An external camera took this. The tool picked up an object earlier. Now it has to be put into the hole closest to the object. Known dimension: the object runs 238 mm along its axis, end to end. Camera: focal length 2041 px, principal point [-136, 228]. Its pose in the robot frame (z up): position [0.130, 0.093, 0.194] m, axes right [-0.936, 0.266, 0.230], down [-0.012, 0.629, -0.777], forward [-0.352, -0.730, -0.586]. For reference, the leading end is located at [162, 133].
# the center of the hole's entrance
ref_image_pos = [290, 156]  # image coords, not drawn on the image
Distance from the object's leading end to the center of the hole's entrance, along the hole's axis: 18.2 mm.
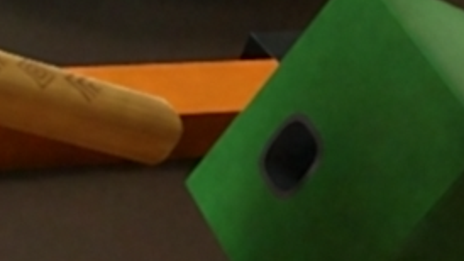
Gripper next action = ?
Swing the object's tail end 3.3° up in the image and 6.1° farther from the camera, pivoting on its leading end. Shift the object 3 mm up in the image and 1 mm closer to the camera. Then push it straight in.
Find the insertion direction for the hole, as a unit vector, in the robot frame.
[-0.95, 0.00, -0.30]
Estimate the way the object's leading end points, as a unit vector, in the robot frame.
[-0.95, -0.12, -0.30]
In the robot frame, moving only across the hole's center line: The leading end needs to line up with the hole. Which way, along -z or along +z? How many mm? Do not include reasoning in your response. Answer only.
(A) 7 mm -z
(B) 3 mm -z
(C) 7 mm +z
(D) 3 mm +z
D
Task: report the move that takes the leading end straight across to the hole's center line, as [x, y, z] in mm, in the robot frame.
[-0.9, -0.1, 2.7]
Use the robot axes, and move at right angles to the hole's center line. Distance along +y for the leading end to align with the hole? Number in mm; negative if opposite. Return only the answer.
0
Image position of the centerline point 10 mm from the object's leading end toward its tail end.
[99, 115]
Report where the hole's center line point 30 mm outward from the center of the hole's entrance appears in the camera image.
[97, 84]
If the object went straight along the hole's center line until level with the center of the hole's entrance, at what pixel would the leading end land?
[276, 174]
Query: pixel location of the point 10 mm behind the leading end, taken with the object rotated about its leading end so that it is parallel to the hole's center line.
[95, 108]
